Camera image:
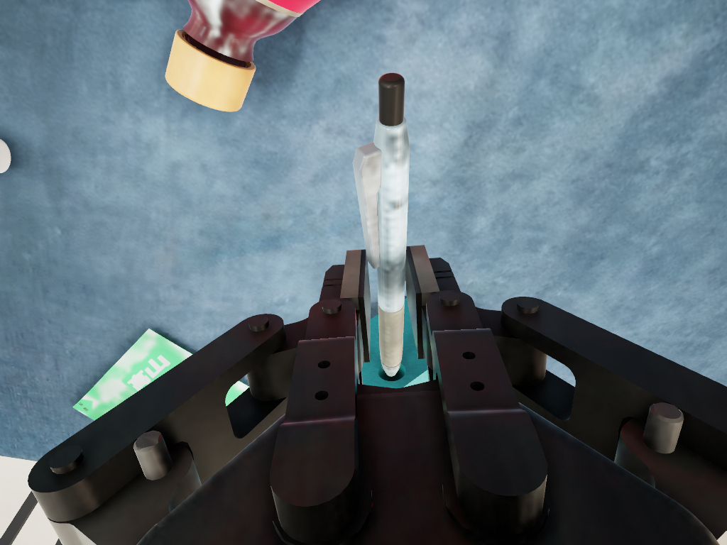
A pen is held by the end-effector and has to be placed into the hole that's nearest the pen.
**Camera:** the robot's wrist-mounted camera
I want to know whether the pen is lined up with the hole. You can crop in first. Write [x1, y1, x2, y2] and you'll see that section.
[310, 280, 450, 420]
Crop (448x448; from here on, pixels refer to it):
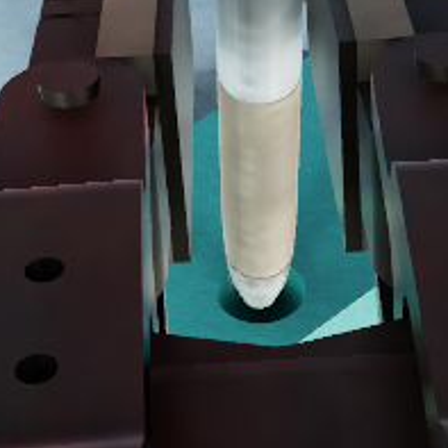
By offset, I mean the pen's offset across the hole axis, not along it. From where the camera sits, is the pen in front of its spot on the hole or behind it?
in front
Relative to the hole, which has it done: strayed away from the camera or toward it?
toward
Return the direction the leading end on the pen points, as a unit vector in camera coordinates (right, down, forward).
[0.04, 0.65, 0.76]
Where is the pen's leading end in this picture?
[259, 295]
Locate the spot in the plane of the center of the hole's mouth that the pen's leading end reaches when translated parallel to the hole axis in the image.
[259, 304]
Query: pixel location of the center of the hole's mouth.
[260, 290]
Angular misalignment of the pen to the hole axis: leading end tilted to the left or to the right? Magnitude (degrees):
2° left
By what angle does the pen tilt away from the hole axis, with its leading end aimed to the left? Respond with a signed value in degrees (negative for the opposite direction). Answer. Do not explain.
2
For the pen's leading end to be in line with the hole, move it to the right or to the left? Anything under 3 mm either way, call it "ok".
ok
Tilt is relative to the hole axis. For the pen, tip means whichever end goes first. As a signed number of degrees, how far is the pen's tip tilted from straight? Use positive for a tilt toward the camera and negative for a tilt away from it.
-16°
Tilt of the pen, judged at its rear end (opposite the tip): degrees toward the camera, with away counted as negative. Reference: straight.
16°
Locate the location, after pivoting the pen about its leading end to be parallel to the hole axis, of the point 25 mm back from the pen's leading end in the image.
[250, 165]
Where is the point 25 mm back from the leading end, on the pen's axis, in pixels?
[259, 204]
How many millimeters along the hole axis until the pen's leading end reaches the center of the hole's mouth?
2 mm
